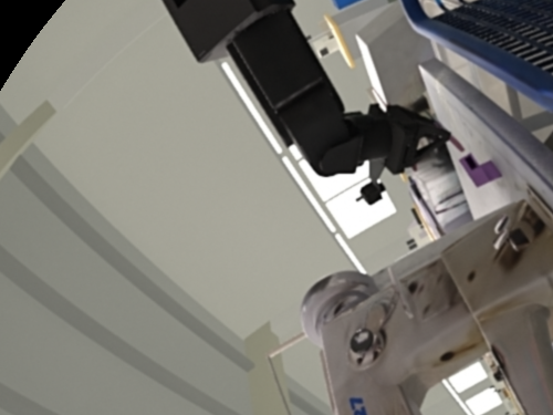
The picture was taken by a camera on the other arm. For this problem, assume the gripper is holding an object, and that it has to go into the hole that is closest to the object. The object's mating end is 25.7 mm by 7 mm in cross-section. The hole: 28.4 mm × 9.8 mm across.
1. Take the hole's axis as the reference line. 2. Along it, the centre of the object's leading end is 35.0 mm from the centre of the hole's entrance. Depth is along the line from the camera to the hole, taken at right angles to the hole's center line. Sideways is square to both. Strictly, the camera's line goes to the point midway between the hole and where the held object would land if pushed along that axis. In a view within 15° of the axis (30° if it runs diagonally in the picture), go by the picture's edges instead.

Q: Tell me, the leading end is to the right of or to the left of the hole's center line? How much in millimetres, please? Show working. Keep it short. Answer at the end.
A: Leading end at (461, 148), hole at (470, 162)
Gap along the axis ≈ 35.0 mm
Pushed straight in, it lands at (470, 161)
Its miss has a component of 0.1 px left
Scale that way ≈ 0.64 px/mm
Offset = 0.1 / 0.64 = 0.2 mm
Answer: Left, 0.2 mm

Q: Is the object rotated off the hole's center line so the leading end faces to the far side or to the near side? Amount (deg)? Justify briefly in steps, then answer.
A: If it were straight, the object would be seen about 47° from end-on
It's seen about 45° from end-on
Its back end leans 47 - 45 = 2° to the near side, so its leading end points to the far side
Answer: Far side, 2°

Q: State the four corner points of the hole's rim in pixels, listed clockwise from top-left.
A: (464, 159), (470, 156), (477, 166), (471, 169)

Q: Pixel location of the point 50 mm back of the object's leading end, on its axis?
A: (445, 132)

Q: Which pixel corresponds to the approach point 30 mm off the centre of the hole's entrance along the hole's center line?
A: (463, 151)

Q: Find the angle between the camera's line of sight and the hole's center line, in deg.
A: 45°

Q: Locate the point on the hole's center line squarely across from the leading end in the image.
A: (462, 149)
